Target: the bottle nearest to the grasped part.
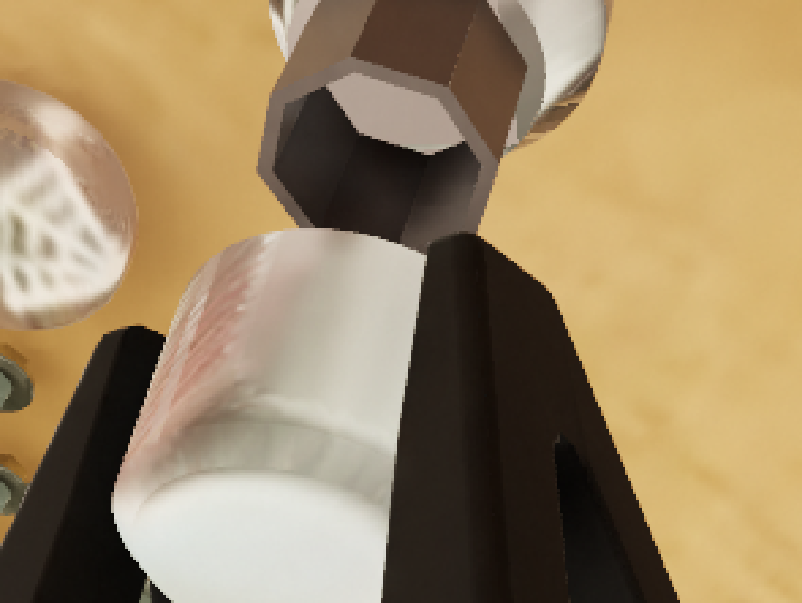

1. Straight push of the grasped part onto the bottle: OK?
No. Swing the grasped part's rear end 3° left and 5° toward the camera, pivoting on its leading end. Shift the grasped part 3.3 mm left and 2.8 mm toward the camera. Then guide it straight on.
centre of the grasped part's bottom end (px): (347, 354)
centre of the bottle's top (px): (375, 168)
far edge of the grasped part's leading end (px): (307, 452)
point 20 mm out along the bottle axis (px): (316, 314)
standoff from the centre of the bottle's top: 19.9 mm
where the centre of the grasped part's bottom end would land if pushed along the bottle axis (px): (401, 205)
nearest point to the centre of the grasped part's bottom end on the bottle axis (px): (316, 314)
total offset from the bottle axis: 4.3 mm
